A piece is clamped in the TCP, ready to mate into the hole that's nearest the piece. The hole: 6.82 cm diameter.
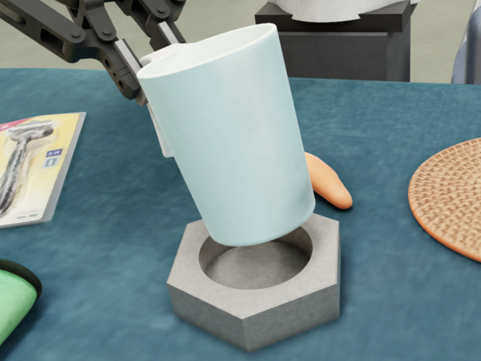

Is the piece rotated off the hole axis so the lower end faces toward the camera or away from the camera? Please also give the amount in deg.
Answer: toward, 12°

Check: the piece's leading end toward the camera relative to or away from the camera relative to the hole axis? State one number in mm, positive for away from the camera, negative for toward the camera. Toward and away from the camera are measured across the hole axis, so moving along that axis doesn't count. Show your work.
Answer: Lower end at (262, 219), hole at (255, 250)
Gap along the axis ≈ 18.1 mm
Pushed straight in, it lands at (266, 243)
Its miss has a component of 5.3 px away from the camera
Scale that way ≈ 1.04 px/mm
Offset = 5.3 / 1.04 = 5.1 mm
Answer: 5.1

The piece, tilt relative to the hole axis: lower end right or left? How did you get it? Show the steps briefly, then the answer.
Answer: Lower end at (262, 219)
50 mm back along its center line: (236, 141)
If it were straight, that would be at (252, 145)
The difference has a component of 14.9 px left
At about 1.81 px/mm, that's 14.9 / 1.81 = 8.2 mm
Its tail end leans asin(8.2 / 50) = 9° that way, so its lower end points right
Answer: right

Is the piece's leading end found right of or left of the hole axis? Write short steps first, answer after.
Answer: Lower end at (262, 219), hole at (255, 250)
Gap along the axis ≈ 18.1 mm
Pushed straight in, it lands at (266, 243)
Its miss has a component of 12.3 px right
Scale that way ≈ 1.67 px/mm
Offset = 12.3 / 1.67 = 7.4 mm
Answer: right
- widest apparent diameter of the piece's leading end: 109 px
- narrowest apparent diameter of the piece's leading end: 44 px
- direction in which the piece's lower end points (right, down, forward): [0.32, 0.88, 0.34]
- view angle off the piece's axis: 66°
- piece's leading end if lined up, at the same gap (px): (251, 226)
